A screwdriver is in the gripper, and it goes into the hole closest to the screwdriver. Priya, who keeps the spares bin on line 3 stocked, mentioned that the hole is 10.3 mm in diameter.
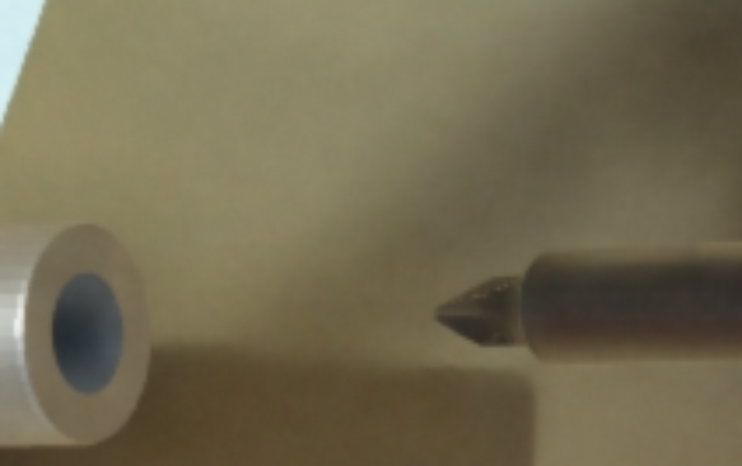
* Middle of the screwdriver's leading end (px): [437, 313]
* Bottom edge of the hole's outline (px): [89, 394]
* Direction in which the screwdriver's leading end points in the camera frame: [-0.80, 0.07, 0.60]
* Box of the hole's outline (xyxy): [51, 272, 123, 394]
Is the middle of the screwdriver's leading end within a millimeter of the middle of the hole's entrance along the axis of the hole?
No
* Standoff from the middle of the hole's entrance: 30 mm
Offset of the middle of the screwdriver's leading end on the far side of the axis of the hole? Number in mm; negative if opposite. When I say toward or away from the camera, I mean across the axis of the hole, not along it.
8
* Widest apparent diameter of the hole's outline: 122 px
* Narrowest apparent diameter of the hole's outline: 71 px
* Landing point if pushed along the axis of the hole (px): [139, 321]
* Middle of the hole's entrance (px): [87, 333]
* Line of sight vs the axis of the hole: 54 deg
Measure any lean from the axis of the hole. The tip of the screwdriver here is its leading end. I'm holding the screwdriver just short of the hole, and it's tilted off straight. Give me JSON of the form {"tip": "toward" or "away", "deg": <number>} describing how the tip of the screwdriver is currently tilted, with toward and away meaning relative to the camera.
{"tip": "away", "deg": 4}
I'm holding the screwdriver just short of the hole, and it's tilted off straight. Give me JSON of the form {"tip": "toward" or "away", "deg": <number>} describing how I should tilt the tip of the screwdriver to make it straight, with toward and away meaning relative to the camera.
{"tip": "toward", "deg": 4}
